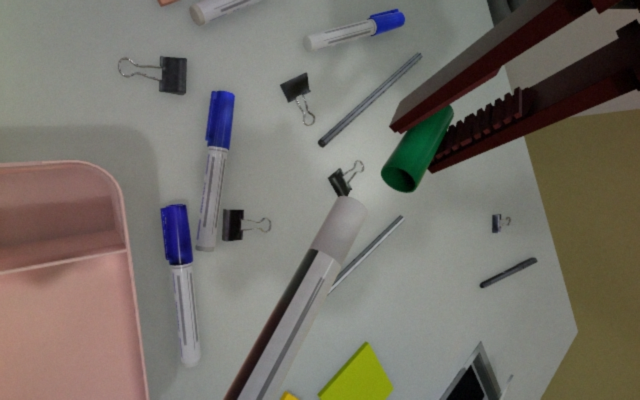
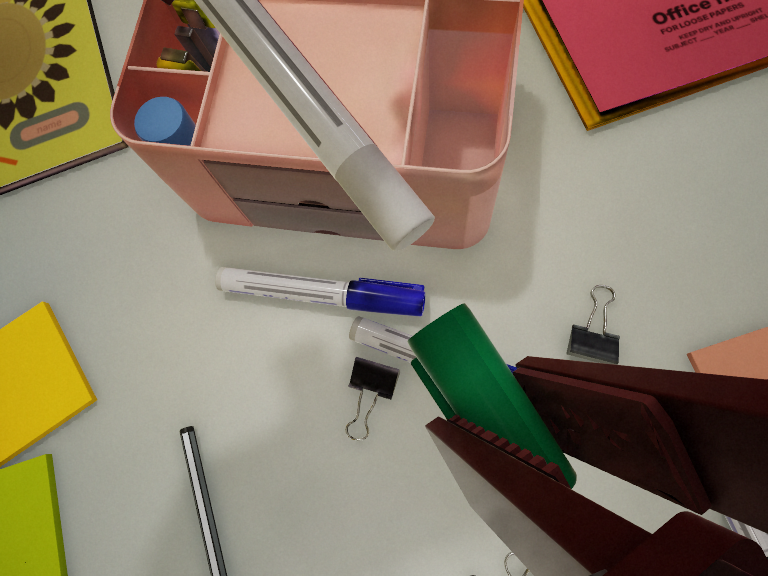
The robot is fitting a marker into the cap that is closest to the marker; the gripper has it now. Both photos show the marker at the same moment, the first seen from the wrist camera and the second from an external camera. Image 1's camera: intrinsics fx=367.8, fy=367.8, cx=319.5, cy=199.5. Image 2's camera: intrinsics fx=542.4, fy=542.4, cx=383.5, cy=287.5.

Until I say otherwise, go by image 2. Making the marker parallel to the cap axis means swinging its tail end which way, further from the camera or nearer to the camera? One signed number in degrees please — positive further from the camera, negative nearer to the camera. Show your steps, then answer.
Leading end at (414, 235)
50 mm back along its center line: (297, 89)
If it were straight, that would be at (309, 83)
The difference has a component of 2.5 px nearer to the camera
At about 2.16 px/mm, that's 2.5 / 2.16 = 1.2 mm
Its tail end leans asin(1.2 / 50) = 1° that way, so its leading end points further from the camera
=> 1
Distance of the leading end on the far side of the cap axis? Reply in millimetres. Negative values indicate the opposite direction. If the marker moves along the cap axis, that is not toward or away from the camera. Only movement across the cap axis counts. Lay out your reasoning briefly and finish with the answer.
Image 2: leading end at (414, 235), cap at (436, 322)
Image 1: leading end at (352, 205), cap at (398, 179)
Let g be the gap along the axis, d the offset away from image 2's camera, and s the offset to the right in image 2
s ≈ 7.4 mm
In image 2 it looks 20.7 mm out along the axis: 1.0 g - 0.08 d = 20.7
In image 1 it looks -9.8 mm across the axis (right is positive): -0.73 d - 0.69 s = -9.8
Solving: g = 21.2 mm, d = 6.4 mm
=> 6.4
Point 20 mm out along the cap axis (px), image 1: (376, 217)
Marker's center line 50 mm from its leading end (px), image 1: (287, 327)
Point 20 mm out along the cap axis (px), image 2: (388, 251)
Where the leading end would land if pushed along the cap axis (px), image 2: (463, 306)
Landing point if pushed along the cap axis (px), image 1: (377, 166)
